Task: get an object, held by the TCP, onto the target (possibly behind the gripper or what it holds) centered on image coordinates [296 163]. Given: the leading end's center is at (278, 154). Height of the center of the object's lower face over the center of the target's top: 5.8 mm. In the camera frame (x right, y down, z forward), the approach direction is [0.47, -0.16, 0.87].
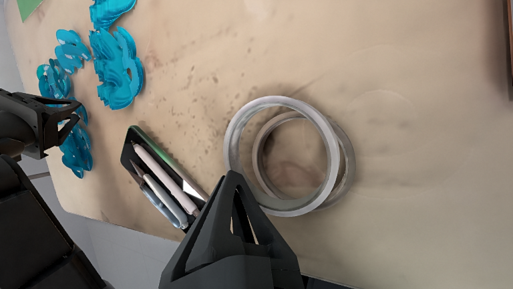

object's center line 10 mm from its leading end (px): (274, 156)
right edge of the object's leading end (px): (339, 161)
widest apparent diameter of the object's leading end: 112 px
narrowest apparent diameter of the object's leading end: 103 px
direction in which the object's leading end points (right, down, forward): [0.48, -0.15, 0.87]
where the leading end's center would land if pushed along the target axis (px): (281, 153)
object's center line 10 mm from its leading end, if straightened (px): (274, 157)
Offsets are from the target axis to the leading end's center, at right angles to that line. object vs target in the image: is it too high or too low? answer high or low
high
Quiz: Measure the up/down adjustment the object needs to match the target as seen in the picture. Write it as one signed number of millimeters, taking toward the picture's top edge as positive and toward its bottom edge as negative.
-7 mm
